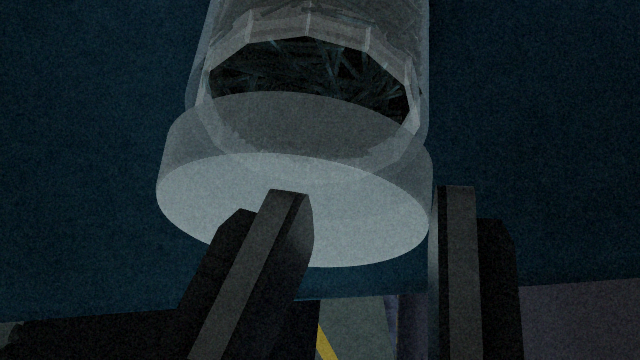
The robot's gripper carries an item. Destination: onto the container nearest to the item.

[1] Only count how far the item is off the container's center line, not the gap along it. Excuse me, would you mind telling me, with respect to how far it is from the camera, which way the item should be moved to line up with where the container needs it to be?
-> Nearer the camera

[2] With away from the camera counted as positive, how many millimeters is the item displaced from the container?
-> 2 mm

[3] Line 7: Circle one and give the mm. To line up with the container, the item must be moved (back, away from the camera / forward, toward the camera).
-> Forward, toward the camera, 2 mm

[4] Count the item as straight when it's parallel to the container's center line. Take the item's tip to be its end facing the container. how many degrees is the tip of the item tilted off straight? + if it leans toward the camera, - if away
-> +11°
